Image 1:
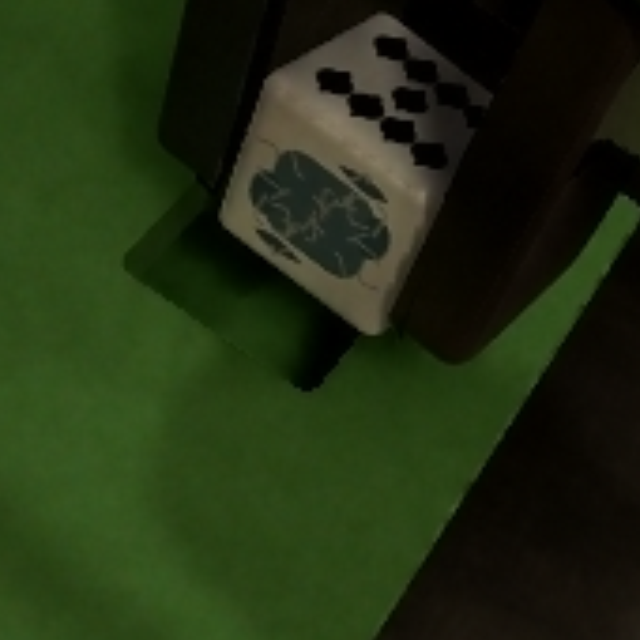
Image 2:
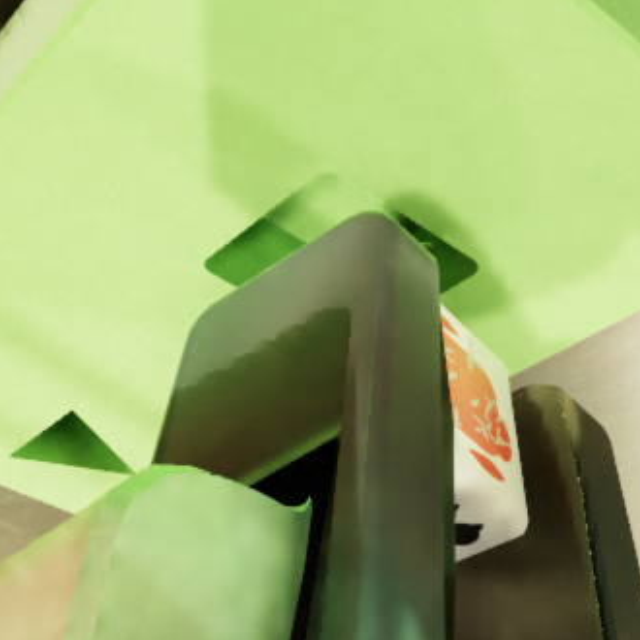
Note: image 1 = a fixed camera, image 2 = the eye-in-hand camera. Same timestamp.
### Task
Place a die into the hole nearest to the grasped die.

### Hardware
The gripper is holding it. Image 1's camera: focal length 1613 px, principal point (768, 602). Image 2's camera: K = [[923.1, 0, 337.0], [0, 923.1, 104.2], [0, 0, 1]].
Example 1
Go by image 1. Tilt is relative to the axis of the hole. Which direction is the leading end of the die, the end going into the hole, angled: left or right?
right

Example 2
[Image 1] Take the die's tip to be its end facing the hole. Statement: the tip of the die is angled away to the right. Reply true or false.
true

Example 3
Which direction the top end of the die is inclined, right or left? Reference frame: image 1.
It is inclined to the left.

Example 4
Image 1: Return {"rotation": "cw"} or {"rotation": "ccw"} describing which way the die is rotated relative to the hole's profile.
{"rotation": "cw"}

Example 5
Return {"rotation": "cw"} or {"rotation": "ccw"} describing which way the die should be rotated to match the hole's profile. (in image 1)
{"rotation": "ccw"}

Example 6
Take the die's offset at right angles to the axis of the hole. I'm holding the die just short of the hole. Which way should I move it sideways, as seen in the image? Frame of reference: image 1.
Left.

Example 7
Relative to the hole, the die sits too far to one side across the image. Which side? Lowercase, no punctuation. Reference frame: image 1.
right

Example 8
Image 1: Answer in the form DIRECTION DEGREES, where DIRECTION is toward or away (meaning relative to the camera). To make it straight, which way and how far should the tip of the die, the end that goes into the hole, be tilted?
away 8

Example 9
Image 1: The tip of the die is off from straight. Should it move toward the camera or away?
away
